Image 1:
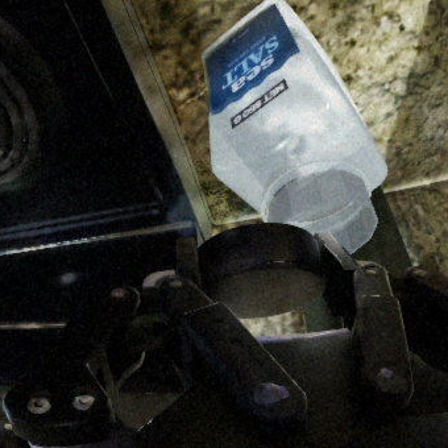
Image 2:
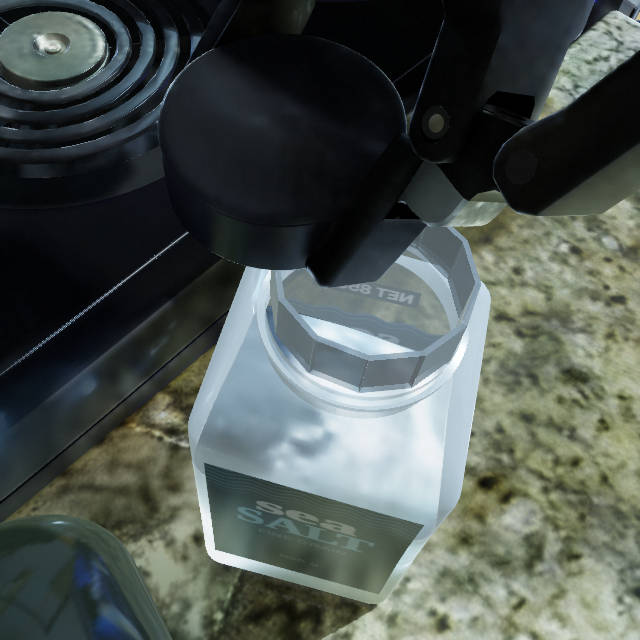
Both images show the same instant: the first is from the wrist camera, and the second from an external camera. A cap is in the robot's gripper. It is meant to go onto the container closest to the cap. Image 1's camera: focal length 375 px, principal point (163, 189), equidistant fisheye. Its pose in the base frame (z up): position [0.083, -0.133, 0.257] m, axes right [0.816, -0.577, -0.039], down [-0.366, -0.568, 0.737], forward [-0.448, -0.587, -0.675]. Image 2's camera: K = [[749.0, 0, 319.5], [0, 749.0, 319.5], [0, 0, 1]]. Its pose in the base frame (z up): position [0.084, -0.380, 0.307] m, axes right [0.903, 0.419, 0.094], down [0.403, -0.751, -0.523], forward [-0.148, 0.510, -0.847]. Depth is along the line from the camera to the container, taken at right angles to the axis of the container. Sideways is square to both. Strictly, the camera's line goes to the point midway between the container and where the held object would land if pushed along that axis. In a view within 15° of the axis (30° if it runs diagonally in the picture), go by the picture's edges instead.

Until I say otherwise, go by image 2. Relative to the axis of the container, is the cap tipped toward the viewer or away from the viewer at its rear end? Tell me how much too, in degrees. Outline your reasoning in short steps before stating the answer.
If it were straight, the cap would be seen about 43° from end-on
It's seen about 40° from end-on
Its rear end leans 43 - 40 = 3° toward the viewer, so its leading end points away from the viewer
Final answer: toward, 3°
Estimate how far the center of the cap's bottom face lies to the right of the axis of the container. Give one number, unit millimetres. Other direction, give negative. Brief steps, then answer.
Leading end at (282, 175), container at (377, 268)
Gap along the axis ≈ 5.4 mm
Pushed straight on, it lands at (281, 189)
Its miss has a component of 107.2 px to the left
Scale that way ≈ 4.14 px/mm
Offset = 107.2 / 4.14 = 25.9 mm
Final answer: -25.9
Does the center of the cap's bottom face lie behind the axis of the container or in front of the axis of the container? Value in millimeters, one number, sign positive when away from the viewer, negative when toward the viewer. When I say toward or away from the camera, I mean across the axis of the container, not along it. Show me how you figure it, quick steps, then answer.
Image 2: leading end at (282, 175), container at (377, 268)
Image 1: leading end at (256, 257), container at (326, 235)
Let g be the gap along the axis, d the offset away from image 2's camera, and s the offset to the right in image 2
s ≈ -25.9 mm
In image 2 it looks 15.9 mm out along the axis: 0.6 g + 0.79 d + 0.1 s = 15.9
In image 1 it looks 0.9 mm out along the axis: 0.84 g - 0.49 d - 0.22 s = 0.9
Solving: g = 5.5 mm, d = 19.2 mm
Final answer: +19.2
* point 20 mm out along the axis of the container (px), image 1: (336, 274)
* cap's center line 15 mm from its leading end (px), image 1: (260, 288)
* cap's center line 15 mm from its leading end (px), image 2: (282, 131)
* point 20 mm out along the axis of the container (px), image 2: (392, 214)
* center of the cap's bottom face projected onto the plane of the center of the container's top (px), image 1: (255, 246)
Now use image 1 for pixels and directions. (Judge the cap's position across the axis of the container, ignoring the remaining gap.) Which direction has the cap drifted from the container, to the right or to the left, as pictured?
It has drifted to the left.
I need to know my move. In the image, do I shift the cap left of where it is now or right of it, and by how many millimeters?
Right of it, 32.1 mm
